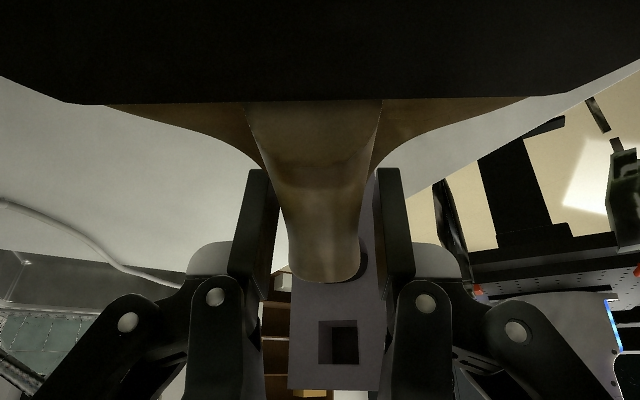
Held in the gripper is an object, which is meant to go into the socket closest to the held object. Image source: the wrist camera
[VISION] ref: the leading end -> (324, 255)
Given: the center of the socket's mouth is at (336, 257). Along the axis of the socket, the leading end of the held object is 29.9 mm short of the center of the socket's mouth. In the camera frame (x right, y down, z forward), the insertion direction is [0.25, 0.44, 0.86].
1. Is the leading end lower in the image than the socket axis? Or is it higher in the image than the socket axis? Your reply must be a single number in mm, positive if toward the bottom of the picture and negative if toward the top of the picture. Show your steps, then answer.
Leading end at (324, 255), socket at (336, 257)
Gap along the axis ≈ 29.9 mm
Pushed straight in, it lands at (337, 271)
Its miss has a component of 14.2 px toward the bottom of the picture
Scale that way ≈ 1.76 px/mm
Offset = 14.2 / 1.76 = 8.1 mm
Final answer: 8.1

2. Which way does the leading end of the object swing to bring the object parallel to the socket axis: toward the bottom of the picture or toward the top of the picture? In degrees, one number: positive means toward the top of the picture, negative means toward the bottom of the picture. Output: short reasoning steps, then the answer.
Leading end at (324, 255)
50 mm back along its center line: (321, 204)
If it were straight, that would be at (289, 212)
The difference has a component of 6.2 px toward the top of the picture
At about 2.67 px/mm, that's 6.2 / 2.67 = 2.3 mm
Its tail end leans asin(2.3 / 50) = 3° that way, so its leading end points toward the bottom of the picture
Final answer: 3

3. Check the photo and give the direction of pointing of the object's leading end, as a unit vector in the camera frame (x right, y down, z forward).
[0.03, 0.50, 0.87]
